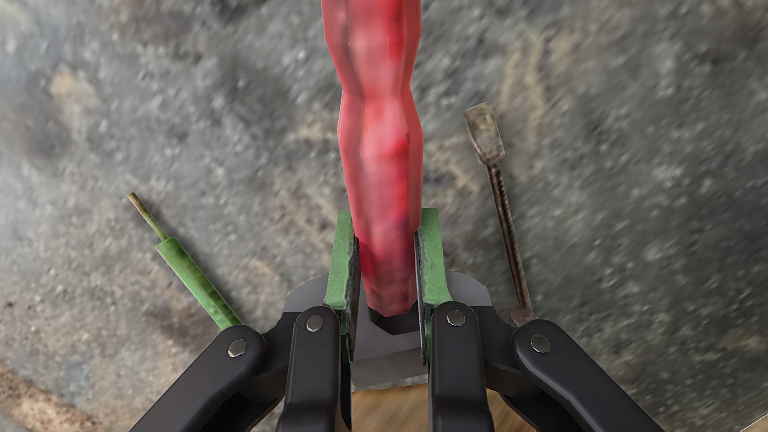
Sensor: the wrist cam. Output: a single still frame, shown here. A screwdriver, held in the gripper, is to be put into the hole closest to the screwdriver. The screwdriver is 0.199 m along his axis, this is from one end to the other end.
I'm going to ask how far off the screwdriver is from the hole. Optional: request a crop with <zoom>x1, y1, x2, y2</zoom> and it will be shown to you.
<zoom>250, 120, 550, 420</zoom>
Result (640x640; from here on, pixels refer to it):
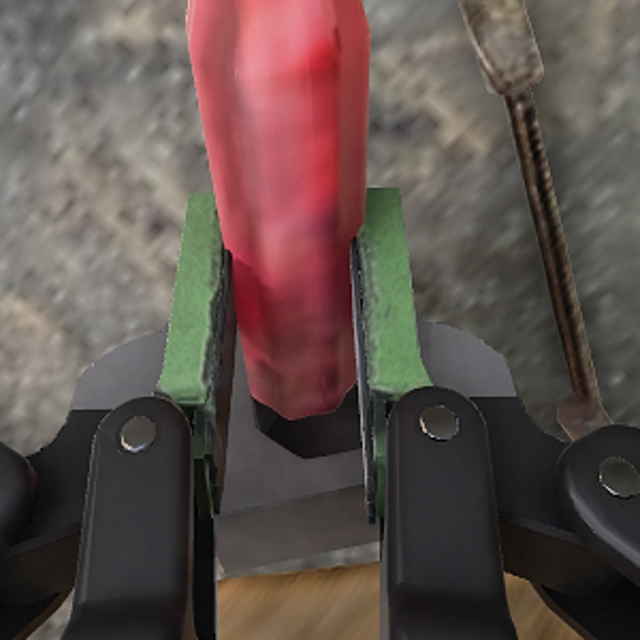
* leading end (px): [302, 373]
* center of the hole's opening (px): [319, 389]
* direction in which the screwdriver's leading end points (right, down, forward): [0.07, 0.72, 0.69]
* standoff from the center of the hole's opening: 2 mm
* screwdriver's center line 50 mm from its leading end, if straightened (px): [283, 209]
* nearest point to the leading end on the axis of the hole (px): [318, 384]
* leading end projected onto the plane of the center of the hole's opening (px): [303, 377]
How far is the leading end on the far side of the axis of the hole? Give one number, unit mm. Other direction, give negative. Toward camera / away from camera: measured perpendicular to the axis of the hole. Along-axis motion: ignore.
+3
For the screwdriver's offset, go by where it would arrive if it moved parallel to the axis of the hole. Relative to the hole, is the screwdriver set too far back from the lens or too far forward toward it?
Too far back from the lens, 3 mm.
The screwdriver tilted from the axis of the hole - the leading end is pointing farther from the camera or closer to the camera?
closer
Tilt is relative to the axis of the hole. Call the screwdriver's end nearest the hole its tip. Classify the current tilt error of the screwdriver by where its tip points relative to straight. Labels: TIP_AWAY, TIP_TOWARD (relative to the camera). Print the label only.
TIP_TOWARD
